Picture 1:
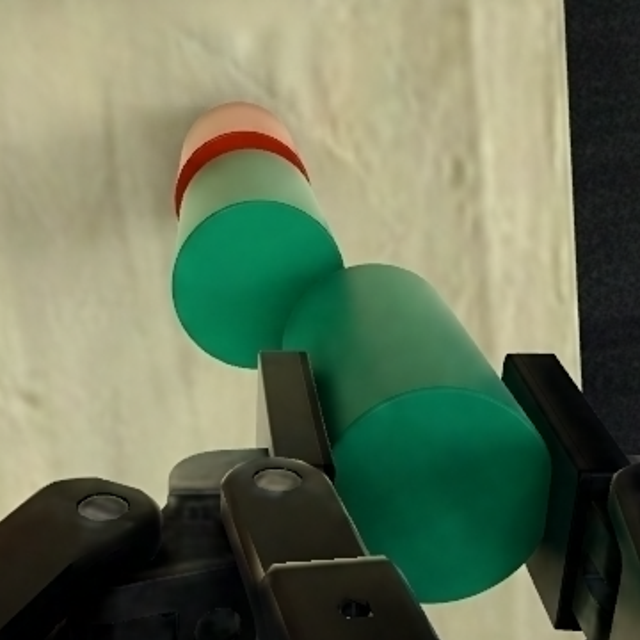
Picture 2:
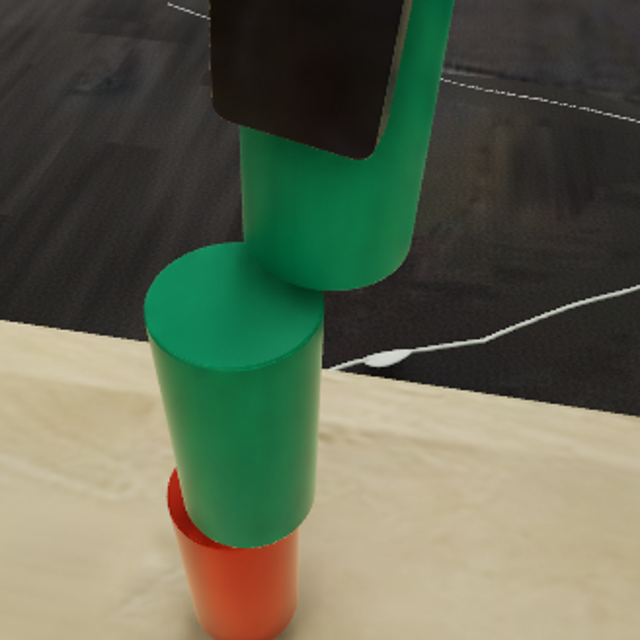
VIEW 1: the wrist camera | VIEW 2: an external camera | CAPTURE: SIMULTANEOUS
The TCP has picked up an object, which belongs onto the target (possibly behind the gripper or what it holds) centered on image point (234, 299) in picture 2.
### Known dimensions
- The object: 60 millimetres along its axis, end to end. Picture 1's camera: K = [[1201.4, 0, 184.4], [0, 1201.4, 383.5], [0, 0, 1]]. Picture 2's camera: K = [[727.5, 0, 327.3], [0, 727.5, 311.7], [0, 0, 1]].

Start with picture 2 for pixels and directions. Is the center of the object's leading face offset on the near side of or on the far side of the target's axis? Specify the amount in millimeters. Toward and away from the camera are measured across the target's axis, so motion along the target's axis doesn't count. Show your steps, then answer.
Picture 2: leading end at (327,234), target at (234,299)
Picture 1: leading end at (368,347), target at (258,287)
Let g be the gap along the axis, d the offset away from picture 2's camera, and s the offset to the right in picture 2
s ≈ 15.9 mm
In picture 2 it looks 10.1 mm out along the axis: 0.7 g + 0.71 d - 0.07 s = 10.1
In picture 1 it looks 16.9 mm across the axis (right is positive): 0.98 d + 0.21 s = 16.9
Solving: g = 2.0 mm, d = 13.8 mm
=> Far side, 13.8 mm
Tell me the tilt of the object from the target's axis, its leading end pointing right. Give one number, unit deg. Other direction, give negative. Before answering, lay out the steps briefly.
Leading end at (327,234)
10 mm back along its center line: (330,187)
If it were straight, that would be at (329,188)
The difference has a component of 1.5 px right
At about 6.01 px/mm, that's 1.5 / 6.01 = 0.2 mm
Its back end leans asin(0.2 / 10) = 1° that way, so its leading end points left
=> -1
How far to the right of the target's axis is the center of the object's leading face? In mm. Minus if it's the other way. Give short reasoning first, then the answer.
Leading end at (327,234), target at (234,299)
Gap along the axis ≈ 1.9 mm
Pushed straight on, it lands at (327,242)
Its miss has a component of 93.2 px right
Scale that way ≈ 5.87 px/mm
Offset = 93.2 / 5.87 = 15.9 mm
=> 15.9
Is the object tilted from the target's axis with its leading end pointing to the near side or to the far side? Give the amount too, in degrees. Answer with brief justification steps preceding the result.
Leading end at (327,234)
10 mm back along its center line: (330,187)
If it were straight, that would be at (329,188)
The difference has a component of 0.3 px to the far side
At about 3.69 px/mm, that's 0.3 / 3.69 = 0.1 mm
Its back end leans asin(0.1 / 10) = 1° that way, so its leading end points to the near side
=> Near side, 1°
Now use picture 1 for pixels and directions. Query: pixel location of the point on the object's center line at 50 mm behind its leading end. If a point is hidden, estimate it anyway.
(422,469)
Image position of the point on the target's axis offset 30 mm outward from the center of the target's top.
(266,339)
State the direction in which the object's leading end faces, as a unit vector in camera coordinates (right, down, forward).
[0.01, -0.34, 0.94]
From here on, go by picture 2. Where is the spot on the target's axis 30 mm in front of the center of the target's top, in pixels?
(220,142)
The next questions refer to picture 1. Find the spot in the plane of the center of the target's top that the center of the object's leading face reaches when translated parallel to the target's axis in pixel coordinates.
(367,343)
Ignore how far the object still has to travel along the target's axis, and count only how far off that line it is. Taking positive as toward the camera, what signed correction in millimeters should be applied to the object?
+14.9 mm
